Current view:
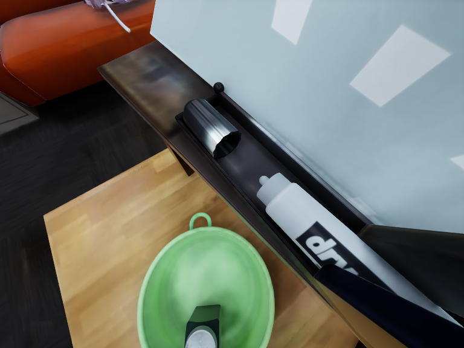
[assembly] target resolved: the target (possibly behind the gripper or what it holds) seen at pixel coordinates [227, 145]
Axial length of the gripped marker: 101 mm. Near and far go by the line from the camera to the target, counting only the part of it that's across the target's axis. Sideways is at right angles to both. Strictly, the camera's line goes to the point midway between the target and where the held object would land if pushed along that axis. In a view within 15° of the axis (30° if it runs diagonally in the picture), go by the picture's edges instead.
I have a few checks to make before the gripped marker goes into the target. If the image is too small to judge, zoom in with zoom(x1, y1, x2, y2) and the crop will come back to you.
zoom(210, 90, 400, 280)
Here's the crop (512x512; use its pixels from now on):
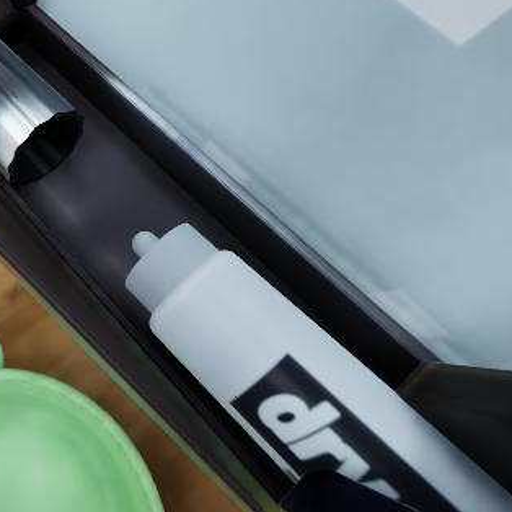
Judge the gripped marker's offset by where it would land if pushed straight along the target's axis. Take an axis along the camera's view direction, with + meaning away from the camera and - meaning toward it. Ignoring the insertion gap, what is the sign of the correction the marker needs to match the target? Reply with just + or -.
+
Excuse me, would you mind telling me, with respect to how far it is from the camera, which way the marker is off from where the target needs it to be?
Too near the camera
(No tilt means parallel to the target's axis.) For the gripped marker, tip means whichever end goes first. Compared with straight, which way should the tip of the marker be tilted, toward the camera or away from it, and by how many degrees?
Toward the camera, 5.8°
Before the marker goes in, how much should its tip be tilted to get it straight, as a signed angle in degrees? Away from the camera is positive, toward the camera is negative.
-5.8°
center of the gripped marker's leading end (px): (135, 235)
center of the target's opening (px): (47, 149)
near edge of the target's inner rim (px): (32, 134)
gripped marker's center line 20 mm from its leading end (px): (229, 325)
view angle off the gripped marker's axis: 73.9°
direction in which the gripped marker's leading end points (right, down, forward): [-0.63, -0.66, 0.41]
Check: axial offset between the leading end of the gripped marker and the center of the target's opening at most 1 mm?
no
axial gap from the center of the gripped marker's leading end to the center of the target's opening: 2.37 cm
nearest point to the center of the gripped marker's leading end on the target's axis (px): (132, 240)
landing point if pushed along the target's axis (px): (48, 143)
